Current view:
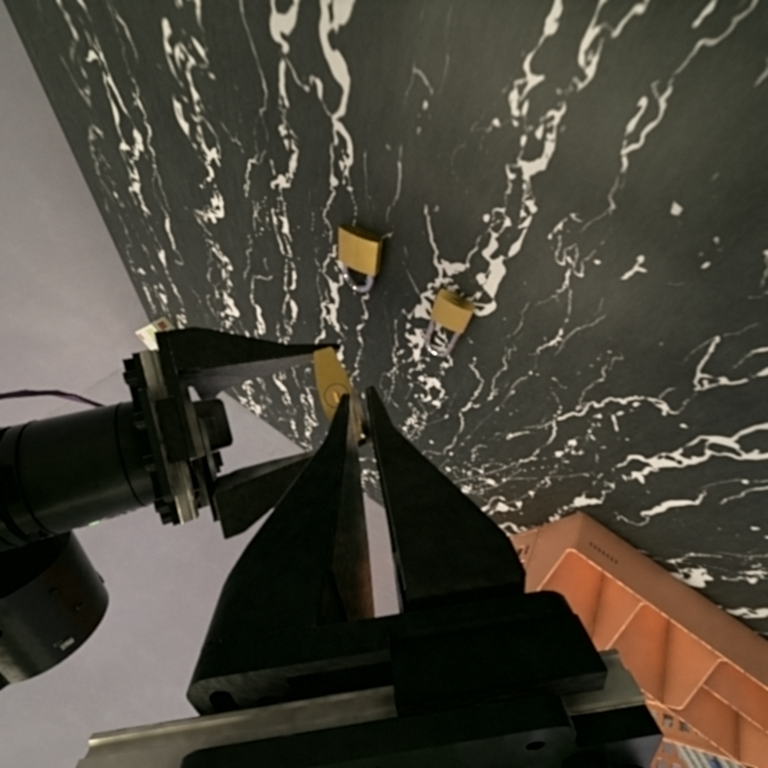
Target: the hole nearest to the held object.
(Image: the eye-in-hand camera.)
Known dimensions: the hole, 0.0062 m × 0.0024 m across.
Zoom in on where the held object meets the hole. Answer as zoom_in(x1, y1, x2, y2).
zoom_in(310, 340, 440, 470)
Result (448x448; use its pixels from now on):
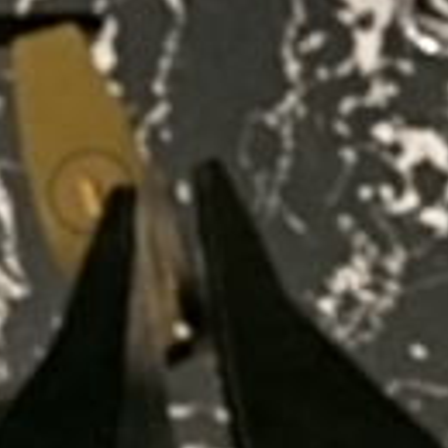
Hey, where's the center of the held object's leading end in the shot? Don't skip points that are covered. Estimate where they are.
(197, 284)
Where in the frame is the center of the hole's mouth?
(92, 192)
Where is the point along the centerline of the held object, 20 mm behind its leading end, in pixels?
(188, 274)
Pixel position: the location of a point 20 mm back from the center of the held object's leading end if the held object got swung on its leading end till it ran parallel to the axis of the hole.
(197, 288)
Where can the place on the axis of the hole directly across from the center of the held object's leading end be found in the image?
(80, 184)
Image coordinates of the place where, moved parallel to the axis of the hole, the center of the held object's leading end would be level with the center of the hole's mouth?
(197, 281)
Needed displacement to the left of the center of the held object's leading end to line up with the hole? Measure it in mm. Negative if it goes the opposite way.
14.7
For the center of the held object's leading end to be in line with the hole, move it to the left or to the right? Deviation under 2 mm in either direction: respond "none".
left
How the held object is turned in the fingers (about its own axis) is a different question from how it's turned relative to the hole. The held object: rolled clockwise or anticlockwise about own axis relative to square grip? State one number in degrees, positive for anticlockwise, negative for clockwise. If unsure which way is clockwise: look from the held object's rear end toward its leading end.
11.5
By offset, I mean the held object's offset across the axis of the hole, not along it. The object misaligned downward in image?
Yes
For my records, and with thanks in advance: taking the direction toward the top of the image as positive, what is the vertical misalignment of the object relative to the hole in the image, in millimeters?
-12.4 mm
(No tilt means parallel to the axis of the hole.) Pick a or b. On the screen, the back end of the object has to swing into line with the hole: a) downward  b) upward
a
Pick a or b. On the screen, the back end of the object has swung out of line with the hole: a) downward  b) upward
b
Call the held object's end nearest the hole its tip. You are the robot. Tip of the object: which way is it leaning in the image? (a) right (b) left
a
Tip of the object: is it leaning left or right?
Right.
